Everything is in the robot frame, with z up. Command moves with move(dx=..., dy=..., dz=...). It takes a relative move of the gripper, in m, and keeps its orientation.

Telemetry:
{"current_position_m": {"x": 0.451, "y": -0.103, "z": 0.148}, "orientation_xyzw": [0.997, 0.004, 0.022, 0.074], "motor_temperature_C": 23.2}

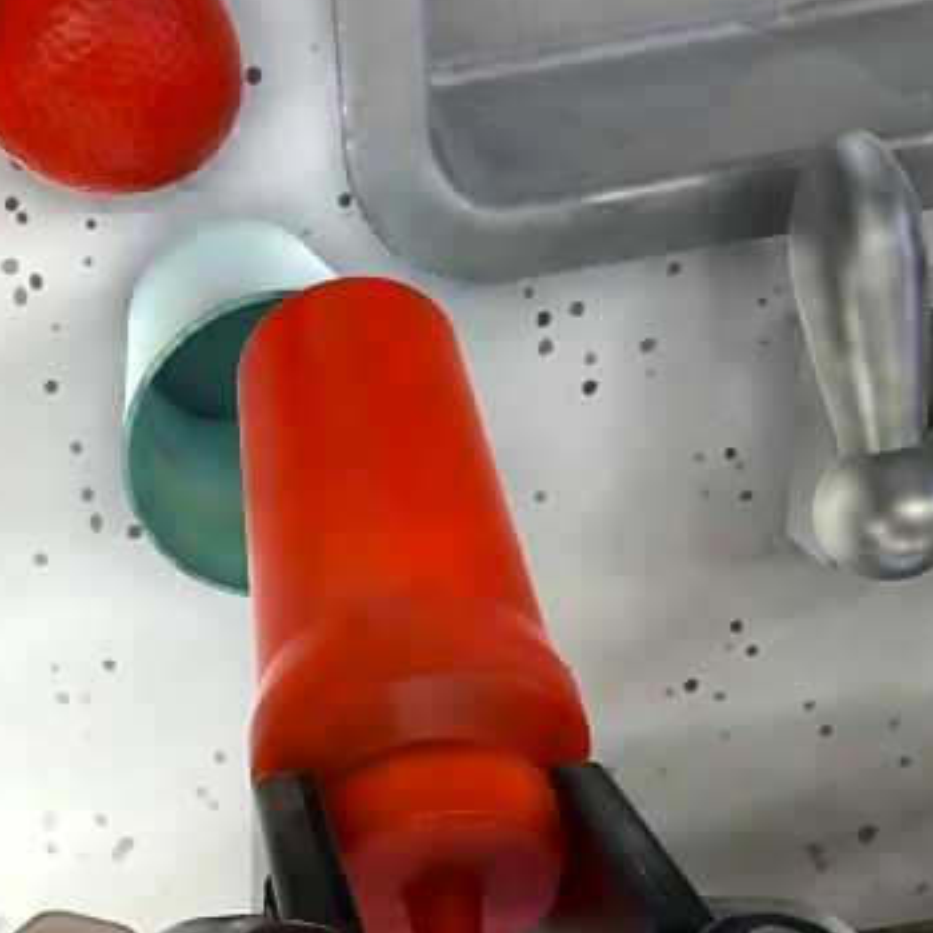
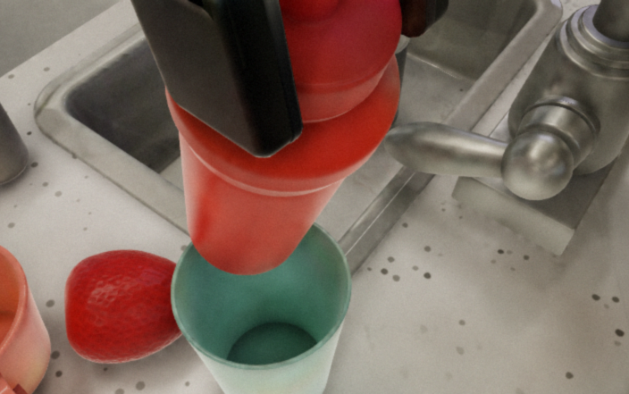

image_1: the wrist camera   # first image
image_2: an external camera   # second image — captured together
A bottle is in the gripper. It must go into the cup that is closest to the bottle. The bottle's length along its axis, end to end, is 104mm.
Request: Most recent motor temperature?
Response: 23.2 C

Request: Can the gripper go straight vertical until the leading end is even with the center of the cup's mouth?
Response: move(dx=0.000, dy=0.000, dz=-0.005)
